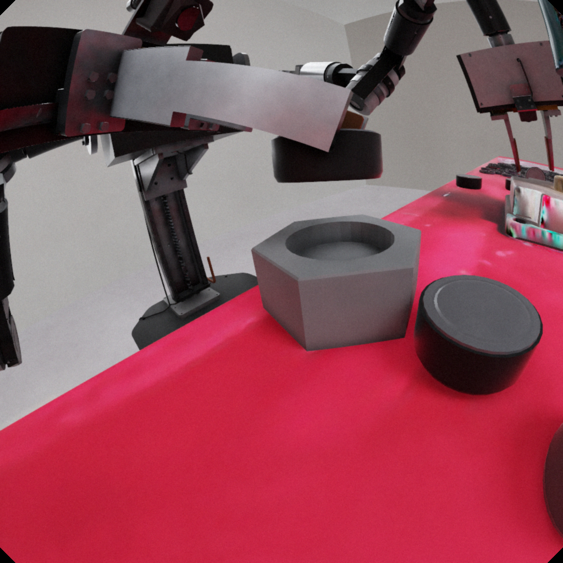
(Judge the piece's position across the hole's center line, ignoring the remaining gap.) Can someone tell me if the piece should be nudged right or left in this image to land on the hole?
It should be nudged right.

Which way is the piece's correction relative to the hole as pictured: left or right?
Right

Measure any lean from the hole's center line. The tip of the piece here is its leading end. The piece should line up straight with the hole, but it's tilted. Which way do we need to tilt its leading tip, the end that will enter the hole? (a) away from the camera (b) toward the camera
a

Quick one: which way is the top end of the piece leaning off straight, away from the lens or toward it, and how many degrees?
Away from the lens, 4°

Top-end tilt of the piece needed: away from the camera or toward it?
The top end needs tilting 4° toward the camera.

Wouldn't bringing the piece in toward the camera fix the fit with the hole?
Yes

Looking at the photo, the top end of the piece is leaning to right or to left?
right

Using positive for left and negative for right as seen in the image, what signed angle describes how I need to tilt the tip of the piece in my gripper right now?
-2°
